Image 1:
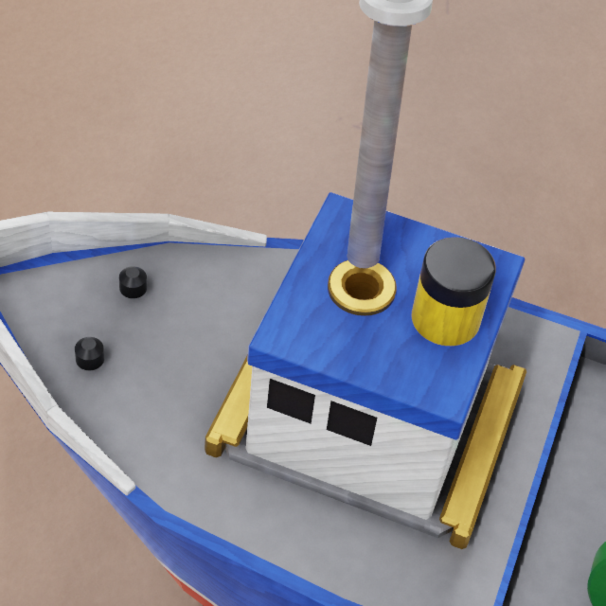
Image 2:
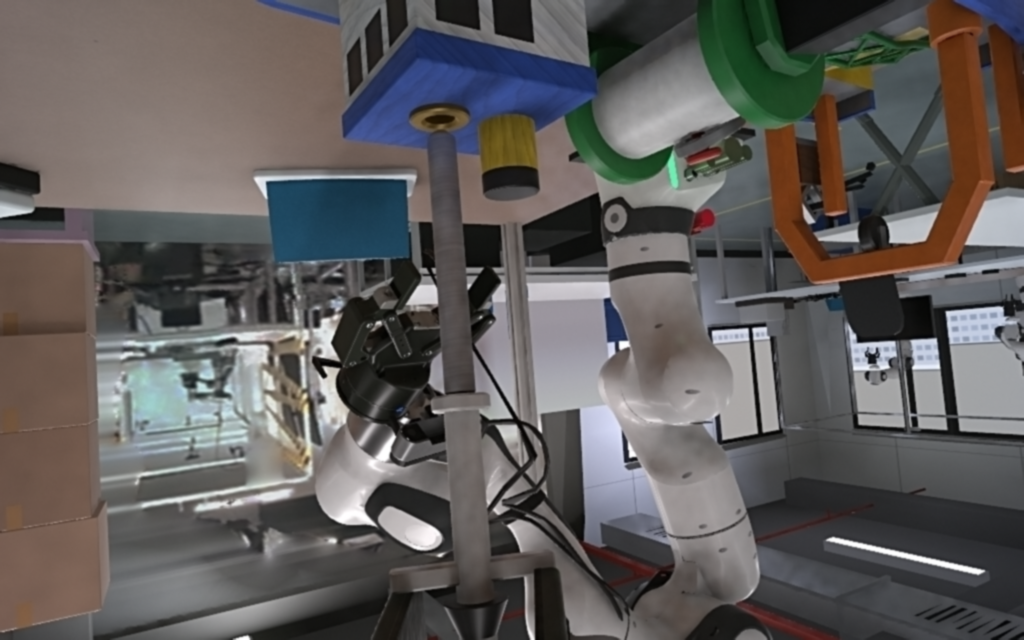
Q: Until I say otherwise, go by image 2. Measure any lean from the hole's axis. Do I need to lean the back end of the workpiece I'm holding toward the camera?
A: No.

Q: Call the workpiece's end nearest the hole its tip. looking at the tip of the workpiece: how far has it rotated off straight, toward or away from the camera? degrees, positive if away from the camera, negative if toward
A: +7°

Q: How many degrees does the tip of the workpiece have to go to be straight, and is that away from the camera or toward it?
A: 7°, toward the camera

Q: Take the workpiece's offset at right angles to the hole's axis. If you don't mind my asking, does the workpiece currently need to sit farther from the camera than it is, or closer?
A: farther

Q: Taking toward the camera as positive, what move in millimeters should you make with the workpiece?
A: -3 mm
